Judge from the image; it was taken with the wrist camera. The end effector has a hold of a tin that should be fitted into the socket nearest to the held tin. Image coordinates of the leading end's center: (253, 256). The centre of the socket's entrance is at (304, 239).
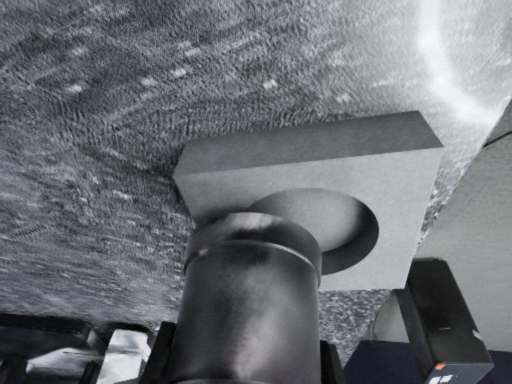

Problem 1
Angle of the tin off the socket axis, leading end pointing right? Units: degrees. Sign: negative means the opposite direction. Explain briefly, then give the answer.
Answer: Leading end at (253, 256)
50 mm back along its center line: (244, 352)
If it were straight, that would be at (244, 352)
The difference has a component of 0.0 px left
At about 2.27 px/mm, that's 0.0 / 2.27 = 0.0 mm
Its tail end leans asin(0.0 / 50) = 0° that way
Answer: 0
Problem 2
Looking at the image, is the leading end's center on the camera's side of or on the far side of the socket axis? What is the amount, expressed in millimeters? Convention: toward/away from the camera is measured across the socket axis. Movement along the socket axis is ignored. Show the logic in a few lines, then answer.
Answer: Leading end at (253, 256), socket at (304, 239)
Gap along the axis ≈ 8.7 mm
Pushed straight in, it lands at (254, 244)
Its miss has a component of 6.4 px away from the camera
Scale that way ≈ 1.08 px/mm
Offset = 6.4 / 1.08 = 5.9 mm
Answer: 5.9 mm to the far side
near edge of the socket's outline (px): (310, 186)
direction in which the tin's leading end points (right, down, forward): [0.07, -0.68, 0.73]
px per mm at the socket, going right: 1.8
